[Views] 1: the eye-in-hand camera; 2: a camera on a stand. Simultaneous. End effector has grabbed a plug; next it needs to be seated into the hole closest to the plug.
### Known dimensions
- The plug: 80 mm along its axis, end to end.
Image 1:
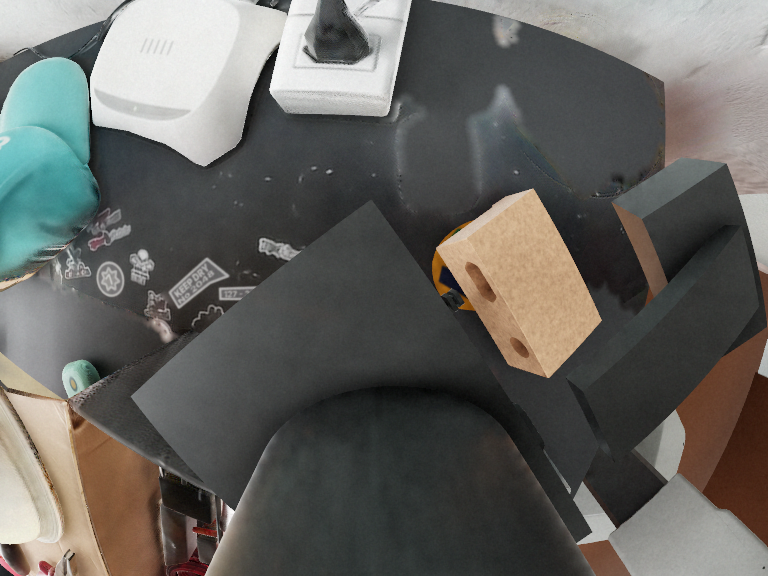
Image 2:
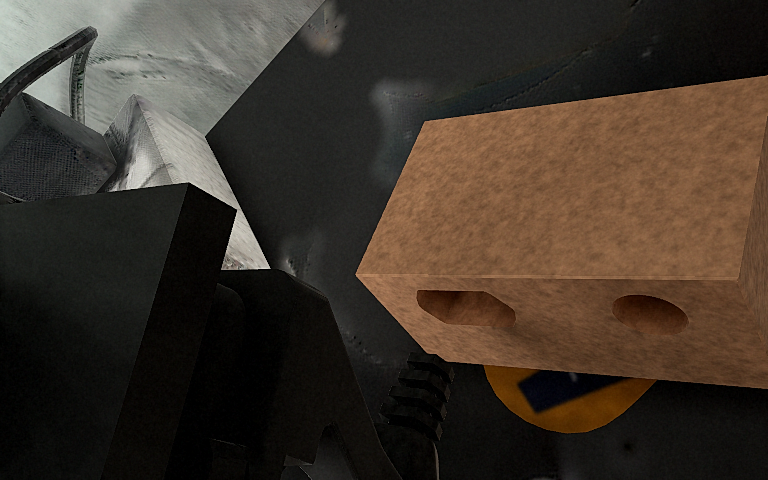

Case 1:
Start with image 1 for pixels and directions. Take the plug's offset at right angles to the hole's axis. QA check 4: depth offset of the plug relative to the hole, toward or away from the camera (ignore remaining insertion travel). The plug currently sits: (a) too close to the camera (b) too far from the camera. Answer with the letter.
a

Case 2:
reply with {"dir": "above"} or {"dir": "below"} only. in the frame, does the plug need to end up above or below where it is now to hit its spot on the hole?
{"dir": "below"}

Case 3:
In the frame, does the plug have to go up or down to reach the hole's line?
It has to go down in the frame.

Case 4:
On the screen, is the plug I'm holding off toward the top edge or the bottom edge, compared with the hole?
top
